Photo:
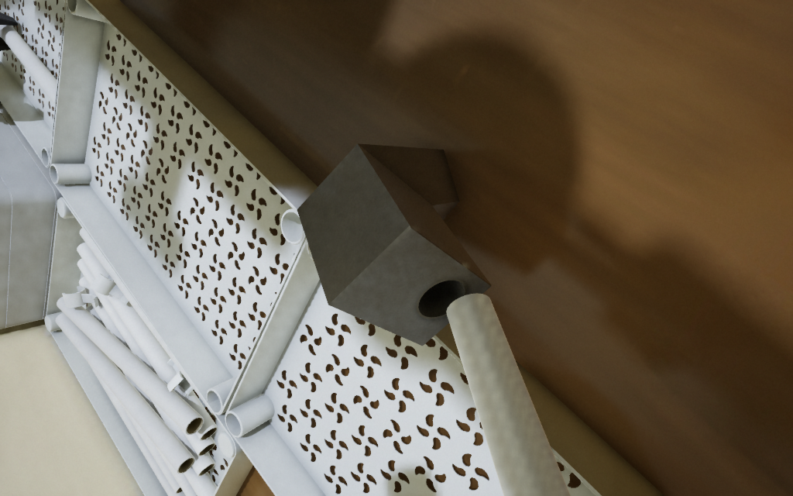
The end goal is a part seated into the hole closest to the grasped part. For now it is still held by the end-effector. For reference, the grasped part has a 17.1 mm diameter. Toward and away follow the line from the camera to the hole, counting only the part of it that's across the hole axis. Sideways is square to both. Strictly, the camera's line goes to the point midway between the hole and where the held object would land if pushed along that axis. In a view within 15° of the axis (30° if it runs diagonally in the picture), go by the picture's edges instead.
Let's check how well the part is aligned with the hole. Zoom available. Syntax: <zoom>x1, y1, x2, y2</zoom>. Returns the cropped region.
<zoom>340, 230, 580, 470</zoom>
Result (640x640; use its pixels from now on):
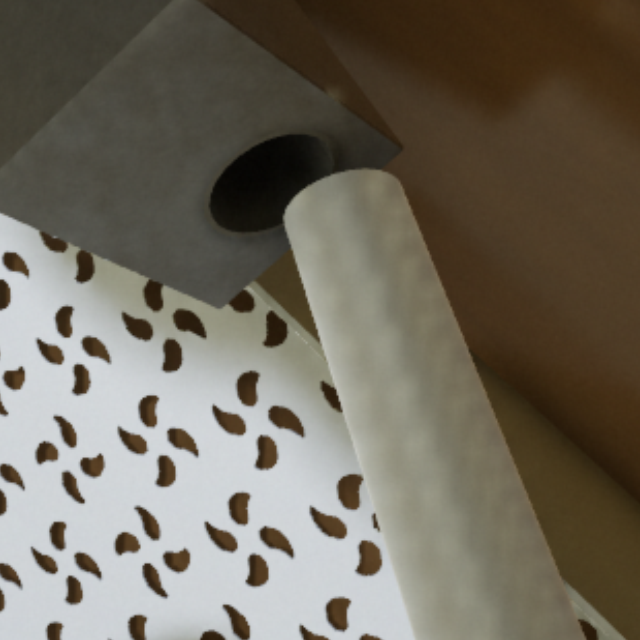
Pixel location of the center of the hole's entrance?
(272, 184)
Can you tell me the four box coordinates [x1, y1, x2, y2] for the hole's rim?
[209, 134, 333, 232]
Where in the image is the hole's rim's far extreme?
(293, 217)
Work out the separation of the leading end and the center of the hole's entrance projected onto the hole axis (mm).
4.8 mm
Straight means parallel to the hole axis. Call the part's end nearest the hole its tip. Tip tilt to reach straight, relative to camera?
2° away from the camera.
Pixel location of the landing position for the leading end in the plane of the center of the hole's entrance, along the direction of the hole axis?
(327, 182)
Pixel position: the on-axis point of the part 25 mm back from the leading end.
(401, 369)
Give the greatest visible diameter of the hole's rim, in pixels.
136 px
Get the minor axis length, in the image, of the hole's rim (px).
81 px
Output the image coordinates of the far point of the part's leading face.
(359, 233)
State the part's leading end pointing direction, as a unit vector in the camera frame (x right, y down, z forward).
[-0.18, -0.73, 0.66]
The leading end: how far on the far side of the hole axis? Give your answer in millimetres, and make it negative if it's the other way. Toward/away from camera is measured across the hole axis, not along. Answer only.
6.4
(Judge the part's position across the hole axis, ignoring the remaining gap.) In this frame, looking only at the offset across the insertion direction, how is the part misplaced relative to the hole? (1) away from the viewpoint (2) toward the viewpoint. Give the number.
1
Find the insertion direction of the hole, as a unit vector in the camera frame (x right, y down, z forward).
[-0.35, -0.61, 0.71]
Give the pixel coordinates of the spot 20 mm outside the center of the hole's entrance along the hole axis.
(338, 295)
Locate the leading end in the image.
(343, 206)
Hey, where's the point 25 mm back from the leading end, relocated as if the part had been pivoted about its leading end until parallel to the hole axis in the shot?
(436, 350)
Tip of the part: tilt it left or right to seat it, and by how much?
Left by 12°
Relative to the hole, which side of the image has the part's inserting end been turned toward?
Right
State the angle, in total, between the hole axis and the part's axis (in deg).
12 degrees
